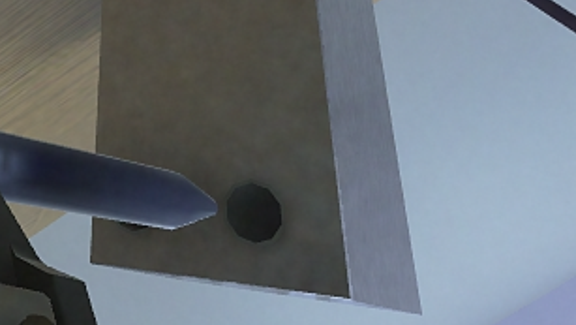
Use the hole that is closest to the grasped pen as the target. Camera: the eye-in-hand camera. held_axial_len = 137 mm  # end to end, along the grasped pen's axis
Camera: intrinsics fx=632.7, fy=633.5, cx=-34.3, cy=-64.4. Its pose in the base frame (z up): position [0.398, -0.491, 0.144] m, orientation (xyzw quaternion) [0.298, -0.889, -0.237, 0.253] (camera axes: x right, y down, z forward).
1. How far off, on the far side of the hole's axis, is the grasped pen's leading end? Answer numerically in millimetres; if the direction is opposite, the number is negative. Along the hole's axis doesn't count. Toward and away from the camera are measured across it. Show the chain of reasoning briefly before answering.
Leading end at (211, 207), hole at (253, 212)
Gap along the axis ≈ 16.7 mm
Pushed straight in, it lands at (245, 218)
Its miss has a component of 6.4 px away from the camera
Scale that way ≈ 4.61 px/mm
Offset = 6.4 / 4.61 = 1.4 mm
Final answer: 1.4
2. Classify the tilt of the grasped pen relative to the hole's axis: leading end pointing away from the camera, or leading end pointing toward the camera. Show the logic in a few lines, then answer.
If it were straight, the grasped pen would be seen about 26° from end-on
It's seen about 38° from end-on
Its back end leans 38 - 26 = 12° away from the camera, so its leading end points toward the camera
Final answer: Toward
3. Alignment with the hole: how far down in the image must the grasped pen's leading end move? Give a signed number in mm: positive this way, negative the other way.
-1.9
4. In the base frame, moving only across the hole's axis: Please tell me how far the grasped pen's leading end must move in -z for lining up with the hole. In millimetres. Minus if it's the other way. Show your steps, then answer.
Move down in the image ≈ -1.9 mm, along [0.00, 0.78, 0.62]
Move away from the camera ≈ -1.4 mm, along [0.00, 0.62, -0.78]
z: -1.9 × 0.62 + -1.4 × -0.78 = -0.1 mm
Final answer: 0.1
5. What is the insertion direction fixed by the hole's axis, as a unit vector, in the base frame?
[-1.00, 0.00, 0.00]
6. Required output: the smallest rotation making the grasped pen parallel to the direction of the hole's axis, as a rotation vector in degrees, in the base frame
[0, -6, -11]
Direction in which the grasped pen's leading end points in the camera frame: [0.83, 0.32, 0.45]
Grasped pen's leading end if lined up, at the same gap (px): (219, 200)
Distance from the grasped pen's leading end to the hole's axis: 2.3 mm
